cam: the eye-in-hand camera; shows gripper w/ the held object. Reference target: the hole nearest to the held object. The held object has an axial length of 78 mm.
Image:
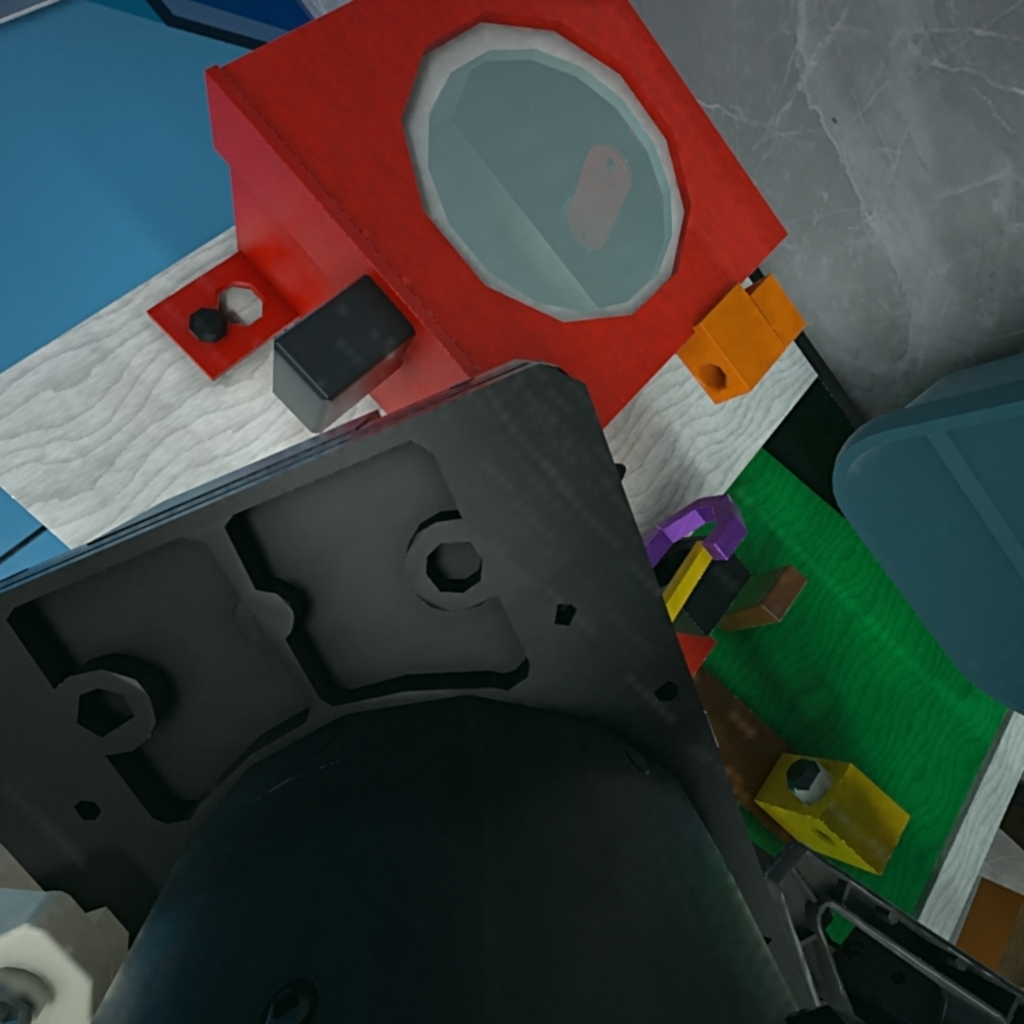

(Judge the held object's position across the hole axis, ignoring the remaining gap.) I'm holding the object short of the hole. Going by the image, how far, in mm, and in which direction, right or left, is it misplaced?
1.7 mm, left

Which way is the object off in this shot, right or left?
It's off to the left.

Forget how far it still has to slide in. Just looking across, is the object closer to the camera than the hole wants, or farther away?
farther away

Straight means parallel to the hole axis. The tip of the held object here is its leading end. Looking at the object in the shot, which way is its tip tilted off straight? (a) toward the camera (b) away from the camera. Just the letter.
b

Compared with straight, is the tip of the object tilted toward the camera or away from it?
The tip is tilted 7° away from the camera.

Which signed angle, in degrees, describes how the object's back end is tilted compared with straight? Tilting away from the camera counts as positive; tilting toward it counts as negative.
-7°

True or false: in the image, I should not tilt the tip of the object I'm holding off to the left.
False
